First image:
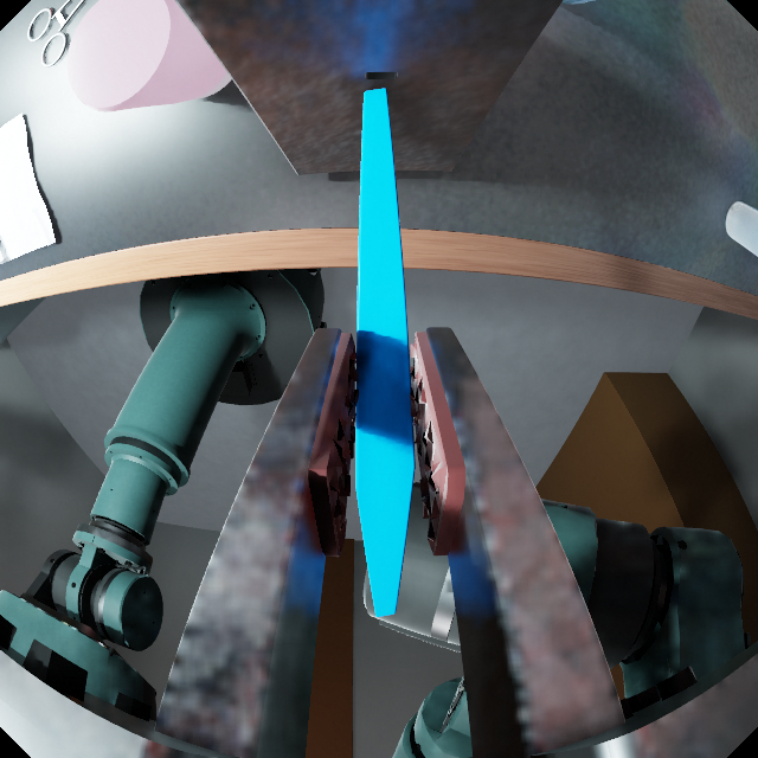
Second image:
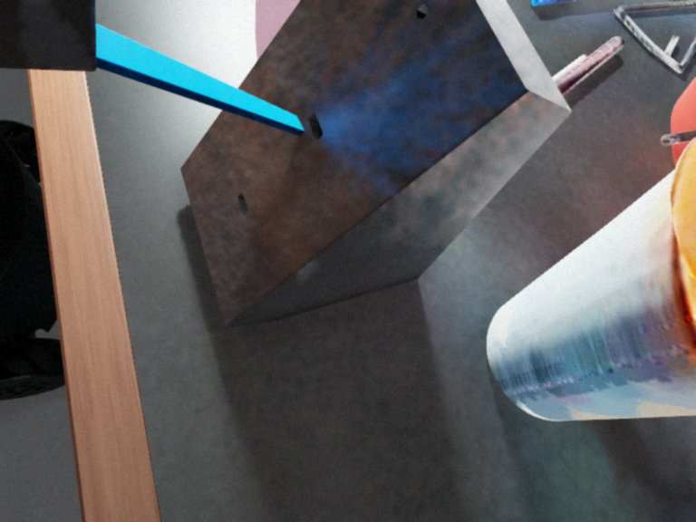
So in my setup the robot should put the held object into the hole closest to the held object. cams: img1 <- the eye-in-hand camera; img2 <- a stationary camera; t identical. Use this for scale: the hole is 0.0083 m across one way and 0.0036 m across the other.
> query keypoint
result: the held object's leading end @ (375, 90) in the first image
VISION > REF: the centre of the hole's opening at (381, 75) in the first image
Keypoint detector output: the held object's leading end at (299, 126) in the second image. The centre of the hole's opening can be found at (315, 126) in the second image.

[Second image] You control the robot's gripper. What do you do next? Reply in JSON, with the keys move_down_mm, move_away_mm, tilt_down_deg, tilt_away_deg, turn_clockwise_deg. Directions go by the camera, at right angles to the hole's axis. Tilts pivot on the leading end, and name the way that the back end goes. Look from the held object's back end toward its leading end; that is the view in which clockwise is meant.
{"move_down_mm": -1.0, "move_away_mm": -3.1, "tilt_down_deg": 7, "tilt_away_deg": 7, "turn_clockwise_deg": 1}
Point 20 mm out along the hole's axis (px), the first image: (383, 137)
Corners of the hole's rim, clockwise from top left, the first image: (365, 72), (397, 72), (397, 79), (365, 79)
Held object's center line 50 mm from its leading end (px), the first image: (380, 260)
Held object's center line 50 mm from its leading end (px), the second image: (144, 64)
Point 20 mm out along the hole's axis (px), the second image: (259, 114)
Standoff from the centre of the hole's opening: 3.4 mm
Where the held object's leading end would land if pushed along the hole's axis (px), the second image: (308, 128)
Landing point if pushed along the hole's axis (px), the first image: (375, 81)
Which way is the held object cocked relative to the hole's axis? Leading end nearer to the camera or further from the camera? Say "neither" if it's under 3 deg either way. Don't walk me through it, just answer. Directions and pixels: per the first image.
Further
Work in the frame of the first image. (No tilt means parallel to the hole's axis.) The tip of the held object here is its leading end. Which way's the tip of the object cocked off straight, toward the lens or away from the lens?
Away
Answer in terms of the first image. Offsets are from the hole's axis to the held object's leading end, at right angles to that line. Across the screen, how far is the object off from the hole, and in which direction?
1.6 mm to the left
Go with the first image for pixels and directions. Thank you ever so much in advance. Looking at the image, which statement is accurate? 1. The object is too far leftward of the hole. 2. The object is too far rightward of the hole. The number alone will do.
1
